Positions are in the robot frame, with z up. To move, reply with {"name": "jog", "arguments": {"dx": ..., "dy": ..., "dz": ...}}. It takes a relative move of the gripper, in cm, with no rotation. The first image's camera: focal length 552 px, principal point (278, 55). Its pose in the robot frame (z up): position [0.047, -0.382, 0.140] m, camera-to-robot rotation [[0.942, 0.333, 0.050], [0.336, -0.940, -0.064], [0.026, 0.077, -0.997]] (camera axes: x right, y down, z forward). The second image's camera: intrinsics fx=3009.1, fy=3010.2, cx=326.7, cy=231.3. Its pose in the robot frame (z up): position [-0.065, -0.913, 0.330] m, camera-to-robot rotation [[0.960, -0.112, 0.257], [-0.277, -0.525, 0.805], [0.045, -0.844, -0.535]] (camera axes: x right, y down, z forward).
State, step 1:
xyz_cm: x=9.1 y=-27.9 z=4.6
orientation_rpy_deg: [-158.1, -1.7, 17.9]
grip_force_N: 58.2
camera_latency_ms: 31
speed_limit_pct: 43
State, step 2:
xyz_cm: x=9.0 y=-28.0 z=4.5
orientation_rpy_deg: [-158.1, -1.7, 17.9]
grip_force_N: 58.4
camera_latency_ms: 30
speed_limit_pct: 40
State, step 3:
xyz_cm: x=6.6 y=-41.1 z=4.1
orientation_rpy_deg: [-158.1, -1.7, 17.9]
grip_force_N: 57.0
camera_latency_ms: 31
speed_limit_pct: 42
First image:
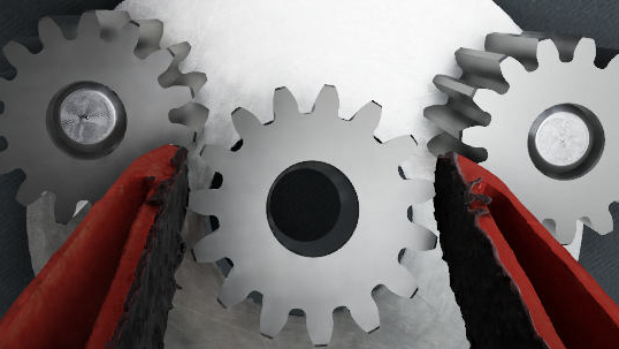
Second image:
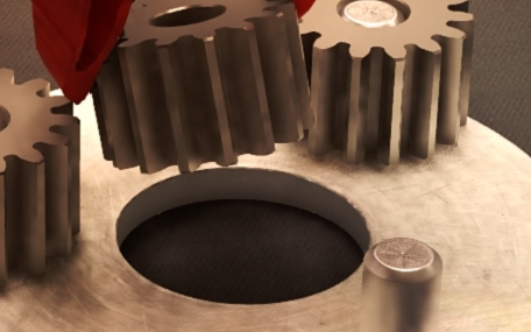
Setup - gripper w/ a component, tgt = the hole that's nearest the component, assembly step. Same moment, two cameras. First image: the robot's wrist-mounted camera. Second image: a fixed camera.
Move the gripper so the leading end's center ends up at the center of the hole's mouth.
{"name": "jog", "arguments": {"dx": 0.5, "dy": -0.8, "dz": -1.8}}
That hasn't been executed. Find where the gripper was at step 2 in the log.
x=9.0 y=-28.0 z=4.5
